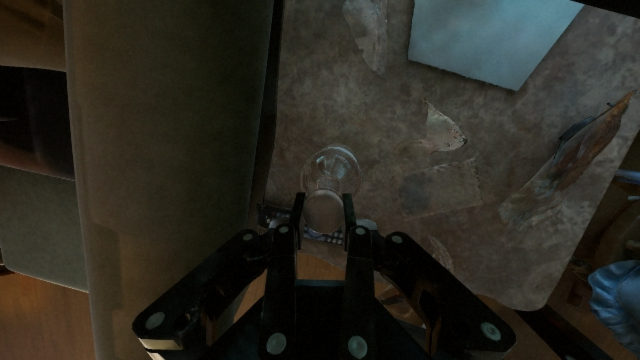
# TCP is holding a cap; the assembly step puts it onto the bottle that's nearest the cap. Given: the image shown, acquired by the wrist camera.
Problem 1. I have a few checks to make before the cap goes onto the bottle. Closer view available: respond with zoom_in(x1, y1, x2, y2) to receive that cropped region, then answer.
zoom_in(280, 170, 380, 270)
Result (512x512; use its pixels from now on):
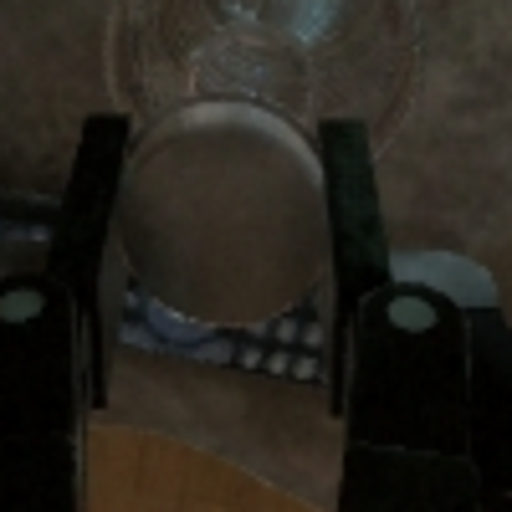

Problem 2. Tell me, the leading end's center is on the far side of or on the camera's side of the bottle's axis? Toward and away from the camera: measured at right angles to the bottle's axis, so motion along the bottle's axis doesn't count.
far side
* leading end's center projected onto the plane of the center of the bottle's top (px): (241, 128)
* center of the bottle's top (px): (247, 104)
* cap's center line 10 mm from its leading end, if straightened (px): (218, 218)
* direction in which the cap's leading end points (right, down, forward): [0.10, -0.20, 0.97]

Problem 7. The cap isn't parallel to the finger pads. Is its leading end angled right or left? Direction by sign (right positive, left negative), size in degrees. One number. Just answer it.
4
